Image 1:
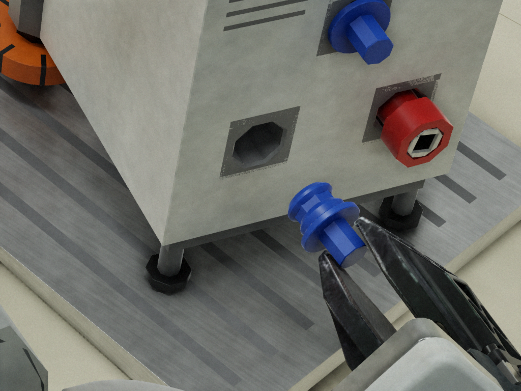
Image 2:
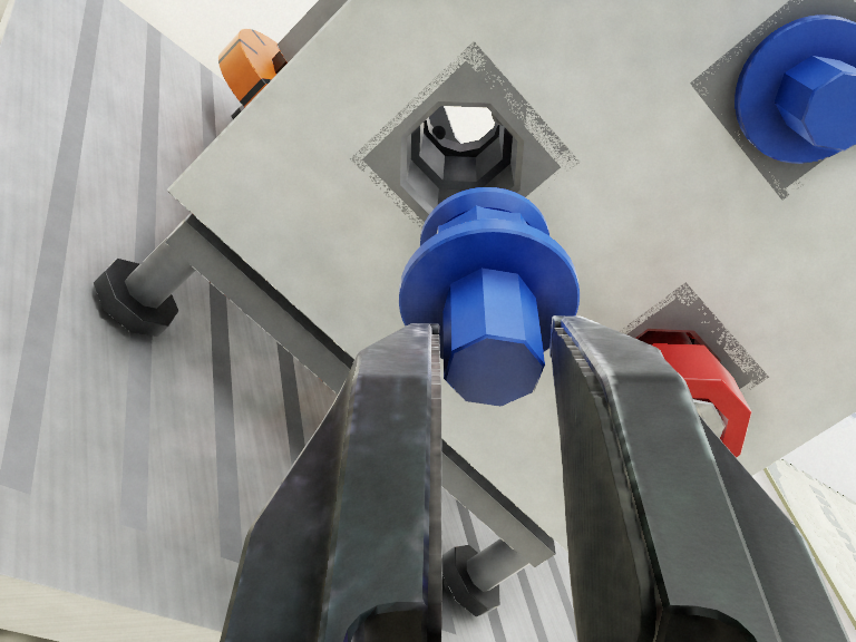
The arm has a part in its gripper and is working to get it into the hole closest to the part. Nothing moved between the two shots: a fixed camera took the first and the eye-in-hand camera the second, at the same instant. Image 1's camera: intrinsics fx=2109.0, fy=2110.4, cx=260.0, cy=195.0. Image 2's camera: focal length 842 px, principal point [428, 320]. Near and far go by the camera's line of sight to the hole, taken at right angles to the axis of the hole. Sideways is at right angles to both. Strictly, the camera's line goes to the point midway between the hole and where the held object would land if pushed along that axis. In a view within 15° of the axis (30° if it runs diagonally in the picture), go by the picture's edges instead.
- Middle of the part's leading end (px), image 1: [305, 196]
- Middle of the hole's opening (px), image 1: [259, 144]
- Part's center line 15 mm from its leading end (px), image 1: [331, 228]
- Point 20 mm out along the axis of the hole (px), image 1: [284, 183]
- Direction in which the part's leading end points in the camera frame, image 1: [-0.57, -0.72, 0.39]
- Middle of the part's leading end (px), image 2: [483, 234]
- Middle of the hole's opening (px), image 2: [462, 163]
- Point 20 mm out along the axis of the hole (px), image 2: [461, 202]
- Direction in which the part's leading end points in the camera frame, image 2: [0.01, -0.65, 0.76]
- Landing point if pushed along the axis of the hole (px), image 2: [480, 172]
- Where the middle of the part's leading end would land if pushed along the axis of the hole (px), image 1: [268, 139]

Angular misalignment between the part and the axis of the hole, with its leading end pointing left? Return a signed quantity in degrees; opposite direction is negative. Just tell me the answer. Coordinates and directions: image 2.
+1.2

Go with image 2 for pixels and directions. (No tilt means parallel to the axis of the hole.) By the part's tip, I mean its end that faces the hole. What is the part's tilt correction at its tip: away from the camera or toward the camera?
The tip needs 13.3° away from the camera.

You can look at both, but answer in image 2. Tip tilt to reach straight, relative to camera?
13.3° away from the camera.

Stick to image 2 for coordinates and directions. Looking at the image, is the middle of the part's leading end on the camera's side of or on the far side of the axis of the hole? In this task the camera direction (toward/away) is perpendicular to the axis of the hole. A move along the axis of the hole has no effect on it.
Far side
